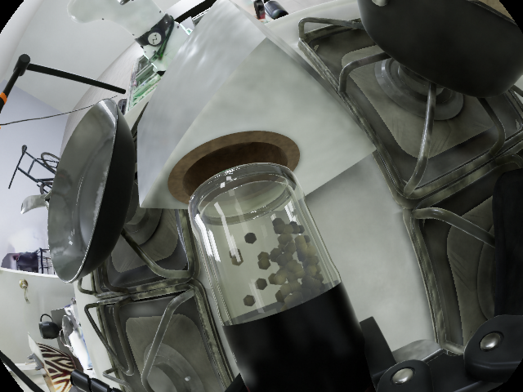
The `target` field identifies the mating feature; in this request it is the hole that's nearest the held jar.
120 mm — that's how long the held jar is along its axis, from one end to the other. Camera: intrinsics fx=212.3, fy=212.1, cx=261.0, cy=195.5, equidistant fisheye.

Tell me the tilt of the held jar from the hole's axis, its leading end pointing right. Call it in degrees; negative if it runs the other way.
-1
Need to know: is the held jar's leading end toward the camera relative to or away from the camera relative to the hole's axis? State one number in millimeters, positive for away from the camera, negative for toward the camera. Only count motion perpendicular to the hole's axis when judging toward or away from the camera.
-5
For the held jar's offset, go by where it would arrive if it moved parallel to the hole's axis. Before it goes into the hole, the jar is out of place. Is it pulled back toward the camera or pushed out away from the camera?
Pulled back
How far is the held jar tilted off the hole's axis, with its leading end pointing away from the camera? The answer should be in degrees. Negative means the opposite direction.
3
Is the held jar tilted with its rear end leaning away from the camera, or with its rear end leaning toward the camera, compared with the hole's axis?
toward
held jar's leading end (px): [242, 192]
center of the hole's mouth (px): [237, 177]
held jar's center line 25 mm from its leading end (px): [263, 252]
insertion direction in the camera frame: [-0.32, -0.87, 0.36]
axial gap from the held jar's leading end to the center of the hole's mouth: 10 mm
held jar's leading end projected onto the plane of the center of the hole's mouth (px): [235, 171]
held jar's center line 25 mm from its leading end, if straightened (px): [263, 252]
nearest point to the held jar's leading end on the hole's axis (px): [244, 197]
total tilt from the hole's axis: 3°
